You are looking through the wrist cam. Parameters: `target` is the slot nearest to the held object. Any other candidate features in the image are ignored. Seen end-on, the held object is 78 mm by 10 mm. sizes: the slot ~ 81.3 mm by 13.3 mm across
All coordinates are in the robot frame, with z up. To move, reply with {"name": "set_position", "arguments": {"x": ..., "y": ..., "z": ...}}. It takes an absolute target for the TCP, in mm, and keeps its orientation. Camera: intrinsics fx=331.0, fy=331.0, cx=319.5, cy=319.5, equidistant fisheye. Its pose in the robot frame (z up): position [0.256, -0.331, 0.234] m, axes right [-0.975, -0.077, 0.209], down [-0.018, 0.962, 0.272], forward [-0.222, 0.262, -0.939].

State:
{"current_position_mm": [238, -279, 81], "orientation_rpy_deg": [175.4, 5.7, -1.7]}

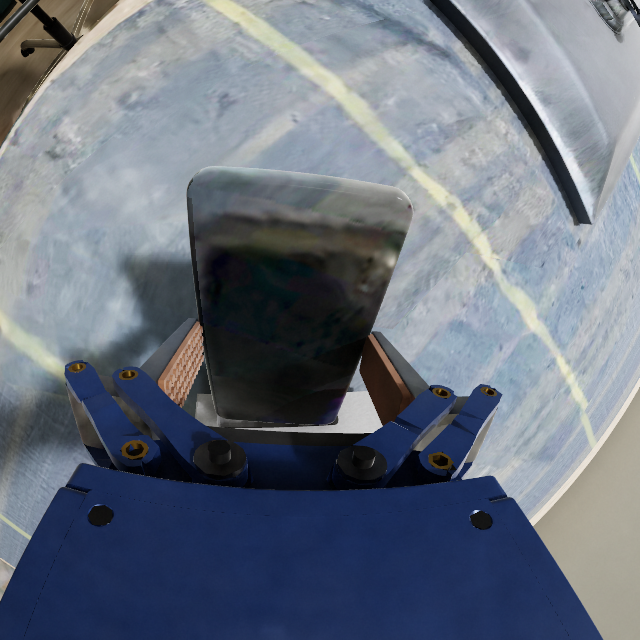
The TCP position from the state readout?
[238, -279, 81]
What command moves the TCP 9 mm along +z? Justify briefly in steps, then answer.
Now at [238, -279, 81]
Move by [0, 0, 9]
x: 238 + 0 = 238
y: -279 + 0 = -279
z: 81 + 9 = 90
=> {"name": "set_position", "arguments": {"x": 238, "y": -279, "z": 90}}
